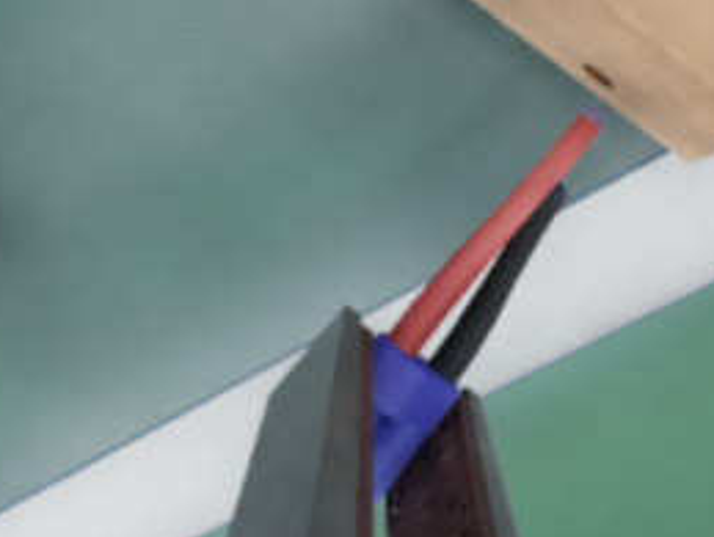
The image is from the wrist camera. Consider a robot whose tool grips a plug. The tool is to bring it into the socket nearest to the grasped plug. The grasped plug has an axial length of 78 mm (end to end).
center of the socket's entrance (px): [598, 76]
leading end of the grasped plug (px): [599, 109]
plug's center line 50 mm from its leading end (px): [429, 338]
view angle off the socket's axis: 76°
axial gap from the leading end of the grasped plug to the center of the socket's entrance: 4 mm
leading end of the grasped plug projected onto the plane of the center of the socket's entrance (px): [612, 92]
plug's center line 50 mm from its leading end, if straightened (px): [426, 337]
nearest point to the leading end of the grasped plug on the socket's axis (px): [585, 93]
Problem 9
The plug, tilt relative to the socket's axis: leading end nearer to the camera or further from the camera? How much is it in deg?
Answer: nearer, 1°
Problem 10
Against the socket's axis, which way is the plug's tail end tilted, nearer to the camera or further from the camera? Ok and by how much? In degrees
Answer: further, 1°
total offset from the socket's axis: 5 mm
